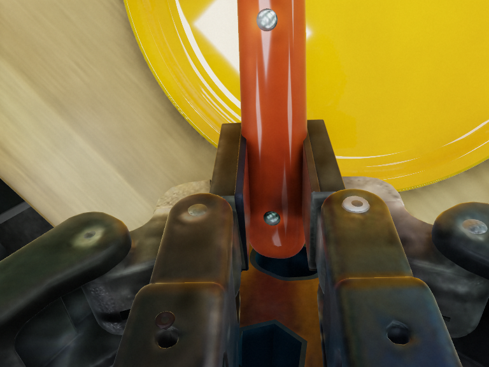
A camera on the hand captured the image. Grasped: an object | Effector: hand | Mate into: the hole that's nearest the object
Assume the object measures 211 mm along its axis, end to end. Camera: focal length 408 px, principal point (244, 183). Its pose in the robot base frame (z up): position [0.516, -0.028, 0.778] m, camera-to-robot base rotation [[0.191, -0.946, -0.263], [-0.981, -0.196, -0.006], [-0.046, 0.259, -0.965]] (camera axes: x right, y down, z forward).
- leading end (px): (277, 253)
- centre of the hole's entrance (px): (288, 258)
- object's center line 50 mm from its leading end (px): (272, 89)
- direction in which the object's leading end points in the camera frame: [0.06, 0.88, 0.47]
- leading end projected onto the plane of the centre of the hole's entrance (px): (277, 258)
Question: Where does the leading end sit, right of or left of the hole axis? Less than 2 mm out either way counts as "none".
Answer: left
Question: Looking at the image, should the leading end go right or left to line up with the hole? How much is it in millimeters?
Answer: right, 3.4 mm
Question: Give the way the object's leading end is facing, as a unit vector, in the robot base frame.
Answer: [-0.94, -0.24, -0.23]
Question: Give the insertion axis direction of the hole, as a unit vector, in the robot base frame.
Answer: [-0.96, -0.16, -0.24]
